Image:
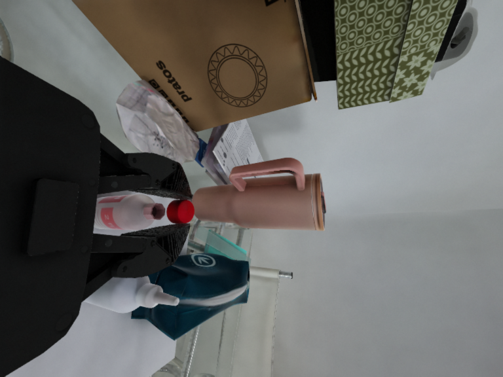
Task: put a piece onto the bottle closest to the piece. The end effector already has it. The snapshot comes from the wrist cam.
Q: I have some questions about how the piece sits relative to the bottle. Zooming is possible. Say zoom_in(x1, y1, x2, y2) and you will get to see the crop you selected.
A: zoom_in(120, 170, 220, 270)
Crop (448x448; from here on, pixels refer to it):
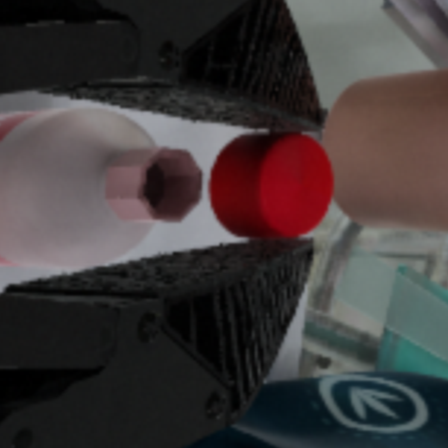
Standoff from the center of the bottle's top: 27.3 mm
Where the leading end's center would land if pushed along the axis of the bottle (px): (164, 187)
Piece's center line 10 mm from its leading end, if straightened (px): (281, 184)
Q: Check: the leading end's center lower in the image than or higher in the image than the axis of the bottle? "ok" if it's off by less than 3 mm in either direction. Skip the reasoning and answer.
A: ok
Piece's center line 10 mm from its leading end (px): (281, 184)
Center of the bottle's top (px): (172, 184)
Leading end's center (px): (248, 185)
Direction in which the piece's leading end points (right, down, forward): [-0.91, 0.06, 0.41]
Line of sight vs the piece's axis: 43 deg
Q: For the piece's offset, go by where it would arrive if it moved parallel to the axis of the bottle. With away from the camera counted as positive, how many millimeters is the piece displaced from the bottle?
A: -2.1 mm
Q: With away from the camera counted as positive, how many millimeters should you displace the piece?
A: 2.1 mm
